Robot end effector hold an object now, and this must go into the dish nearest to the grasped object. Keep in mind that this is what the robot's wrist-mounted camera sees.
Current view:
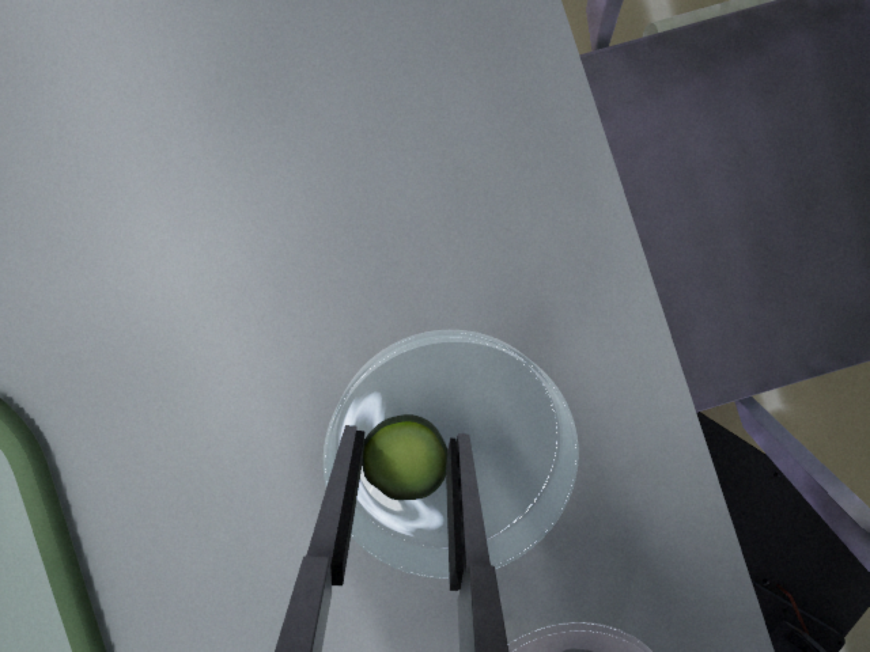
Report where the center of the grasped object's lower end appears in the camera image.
(405, 456)
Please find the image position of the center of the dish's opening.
(453, 463)
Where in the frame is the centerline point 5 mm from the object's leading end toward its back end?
(404, 462)
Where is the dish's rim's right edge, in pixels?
(574, 449)
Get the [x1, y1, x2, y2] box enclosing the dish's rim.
[328, 342, 574, 574]
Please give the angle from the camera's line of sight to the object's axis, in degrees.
26 deg
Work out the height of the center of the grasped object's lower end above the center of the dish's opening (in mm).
3.8 mm
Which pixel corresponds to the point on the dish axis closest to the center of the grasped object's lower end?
(454, 468)
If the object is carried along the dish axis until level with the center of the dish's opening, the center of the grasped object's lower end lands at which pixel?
(405, 451)
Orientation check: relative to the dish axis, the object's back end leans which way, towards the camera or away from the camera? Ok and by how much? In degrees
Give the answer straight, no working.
Away, 1 deg
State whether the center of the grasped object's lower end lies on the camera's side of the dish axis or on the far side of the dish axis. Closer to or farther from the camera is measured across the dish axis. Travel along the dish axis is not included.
Camera's side
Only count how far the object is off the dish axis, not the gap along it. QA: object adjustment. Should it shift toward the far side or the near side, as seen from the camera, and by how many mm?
Far side, 7.1 mm
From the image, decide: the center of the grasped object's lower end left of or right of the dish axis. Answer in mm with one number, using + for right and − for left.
-17.6
